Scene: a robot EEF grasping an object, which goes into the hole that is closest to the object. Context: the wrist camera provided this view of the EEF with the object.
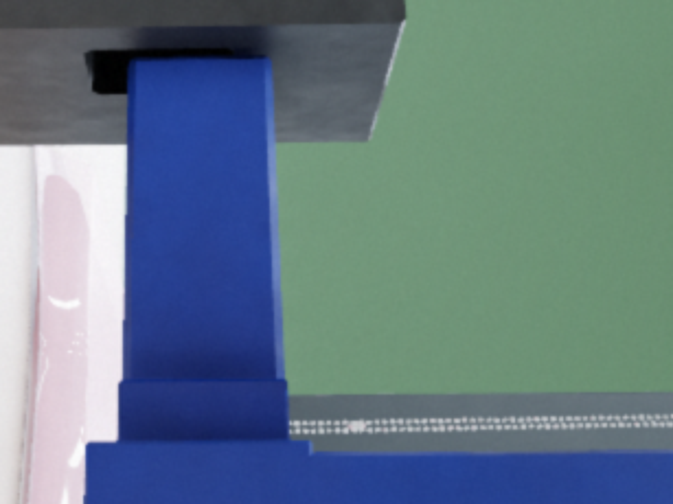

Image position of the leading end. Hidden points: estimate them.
[200, 73]

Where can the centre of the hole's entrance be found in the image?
[161, 72]

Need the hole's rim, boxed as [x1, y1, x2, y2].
[82, 47, 235, 94]

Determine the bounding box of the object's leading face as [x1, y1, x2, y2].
[127, 51, 271, 94]

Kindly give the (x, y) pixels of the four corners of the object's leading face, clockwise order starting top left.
[127, 53], [271, 51], [268, 92], [134, 94]

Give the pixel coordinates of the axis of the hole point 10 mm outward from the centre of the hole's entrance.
[160, 142]

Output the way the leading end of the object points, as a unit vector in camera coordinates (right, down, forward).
[0.00, -0.89, 0.46]

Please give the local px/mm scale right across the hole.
7.6

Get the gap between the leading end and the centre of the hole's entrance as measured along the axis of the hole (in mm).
1 mm

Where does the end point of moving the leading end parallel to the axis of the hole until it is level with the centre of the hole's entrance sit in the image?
[200, 65]

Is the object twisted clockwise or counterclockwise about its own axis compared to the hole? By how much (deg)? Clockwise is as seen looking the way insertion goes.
Counterclockwise, 0.2°

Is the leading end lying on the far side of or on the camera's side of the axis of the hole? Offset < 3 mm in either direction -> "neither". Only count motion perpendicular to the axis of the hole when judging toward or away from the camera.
neither

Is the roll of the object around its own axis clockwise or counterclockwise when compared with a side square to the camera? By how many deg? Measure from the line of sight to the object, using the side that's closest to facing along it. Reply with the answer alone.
Counterclockwise, 0.7°

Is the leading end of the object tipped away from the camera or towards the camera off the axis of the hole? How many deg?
Towards, 0.1°

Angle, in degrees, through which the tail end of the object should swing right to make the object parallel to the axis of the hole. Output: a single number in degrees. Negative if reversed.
0.0
